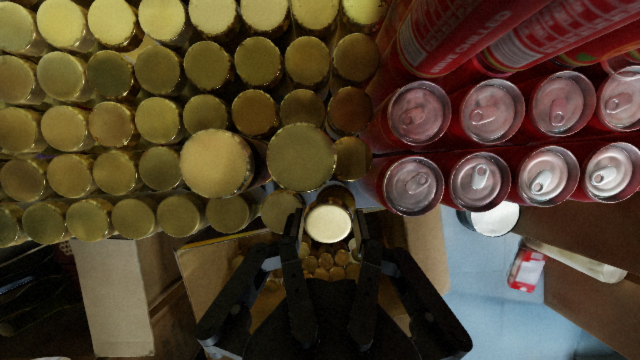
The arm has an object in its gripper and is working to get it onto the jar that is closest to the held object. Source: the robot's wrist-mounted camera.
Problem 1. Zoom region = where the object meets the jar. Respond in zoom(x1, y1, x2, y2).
zoom(290, 180, 400, 290)
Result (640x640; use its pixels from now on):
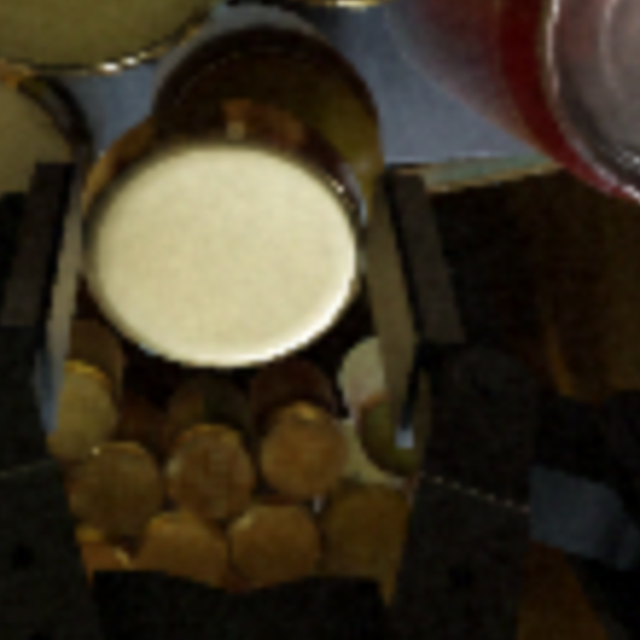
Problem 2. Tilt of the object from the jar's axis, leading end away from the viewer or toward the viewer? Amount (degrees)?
17 degrees toward
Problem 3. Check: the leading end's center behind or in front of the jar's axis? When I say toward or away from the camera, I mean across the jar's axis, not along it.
behind
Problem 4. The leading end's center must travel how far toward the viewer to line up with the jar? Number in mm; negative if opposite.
2.9
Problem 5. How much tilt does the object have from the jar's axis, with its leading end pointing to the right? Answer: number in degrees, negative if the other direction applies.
6
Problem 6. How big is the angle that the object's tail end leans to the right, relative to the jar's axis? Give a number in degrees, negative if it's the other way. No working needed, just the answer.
-6
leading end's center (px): (221, 222)
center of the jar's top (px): (273, 169)
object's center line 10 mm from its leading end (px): (222, 256)
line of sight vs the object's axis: 35 degrees
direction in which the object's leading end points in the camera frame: [0.03, -0.39, 0.92]
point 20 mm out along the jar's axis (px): (283, 197)
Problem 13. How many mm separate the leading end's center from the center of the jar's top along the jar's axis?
Can't tell exactly from this far: probably 12 to 35 mm. A closer look would help.
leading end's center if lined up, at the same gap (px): (281, 191)
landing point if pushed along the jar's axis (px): (218, 197)
